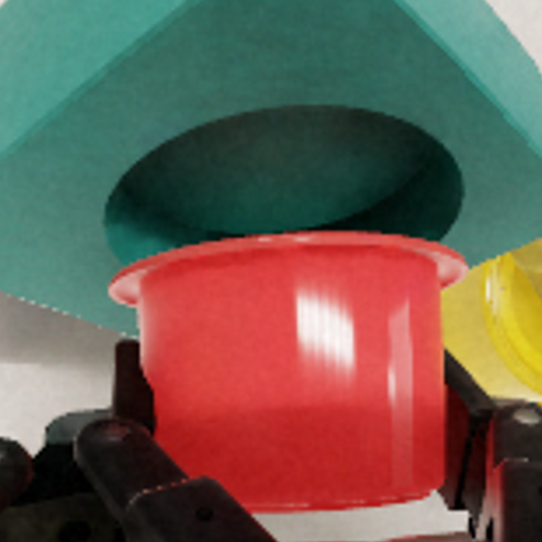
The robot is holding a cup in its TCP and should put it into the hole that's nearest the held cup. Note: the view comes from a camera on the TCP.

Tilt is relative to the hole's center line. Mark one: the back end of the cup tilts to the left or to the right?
left

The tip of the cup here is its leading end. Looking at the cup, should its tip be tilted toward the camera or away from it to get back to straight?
away

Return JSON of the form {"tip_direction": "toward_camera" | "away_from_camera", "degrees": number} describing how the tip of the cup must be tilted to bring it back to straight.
{"tip_direction": "away_from_camera", "degrees": 16}
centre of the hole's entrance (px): x=285, y=223
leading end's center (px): x=288, y=274
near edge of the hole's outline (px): x=269, y=107
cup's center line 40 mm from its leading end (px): x=296, y=480
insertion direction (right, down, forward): [0.01, -0.90, 0.43]
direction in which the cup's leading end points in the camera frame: [-0.01, -0.99, 0.16]
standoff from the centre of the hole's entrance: 11.5 mm
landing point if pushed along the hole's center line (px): x=281, y=224
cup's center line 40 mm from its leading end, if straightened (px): x=308, y=474
